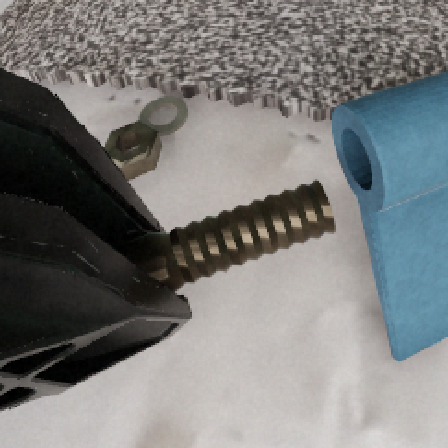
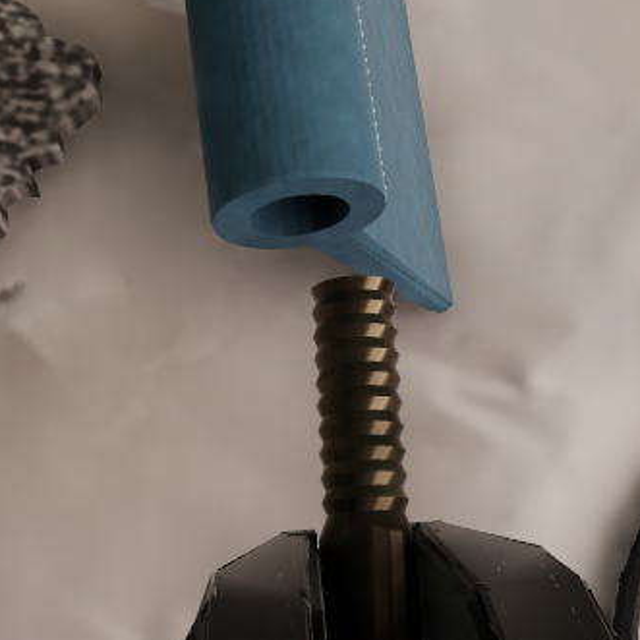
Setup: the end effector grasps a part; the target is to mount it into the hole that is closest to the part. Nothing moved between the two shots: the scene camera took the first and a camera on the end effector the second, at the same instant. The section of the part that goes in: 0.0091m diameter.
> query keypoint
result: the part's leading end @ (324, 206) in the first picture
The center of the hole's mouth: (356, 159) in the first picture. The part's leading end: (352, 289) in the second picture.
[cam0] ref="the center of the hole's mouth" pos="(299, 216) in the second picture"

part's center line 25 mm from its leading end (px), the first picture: (160, 264)
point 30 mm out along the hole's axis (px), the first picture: (166, 236)
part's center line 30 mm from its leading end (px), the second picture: (370, 596)
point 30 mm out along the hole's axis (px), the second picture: (339, 518)
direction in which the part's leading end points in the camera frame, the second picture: [-0.04, -0.98, 0.18]
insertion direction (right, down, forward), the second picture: [-0.12, -0.98, 0.19]
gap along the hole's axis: 7.4 mm
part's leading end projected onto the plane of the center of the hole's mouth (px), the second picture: (342, 219)
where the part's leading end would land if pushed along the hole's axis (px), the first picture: (369, 188)
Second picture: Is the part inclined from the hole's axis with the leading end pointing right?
yes
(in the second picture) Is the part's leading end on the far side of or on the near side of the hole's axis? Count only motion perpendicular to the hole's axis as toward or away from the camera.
far side
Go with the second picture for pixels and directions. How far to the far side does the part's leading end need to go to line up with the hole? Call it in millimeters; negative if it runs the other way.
-2.5
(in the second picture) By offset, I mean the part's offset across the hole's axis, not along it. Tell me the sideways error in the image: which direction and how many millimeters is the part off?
Right, 4.2 mm
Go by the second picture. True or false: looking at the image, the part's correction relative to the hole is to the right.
False
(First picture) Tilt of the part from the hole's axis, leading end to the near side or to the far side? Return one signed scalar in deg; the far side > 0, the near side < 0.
-3
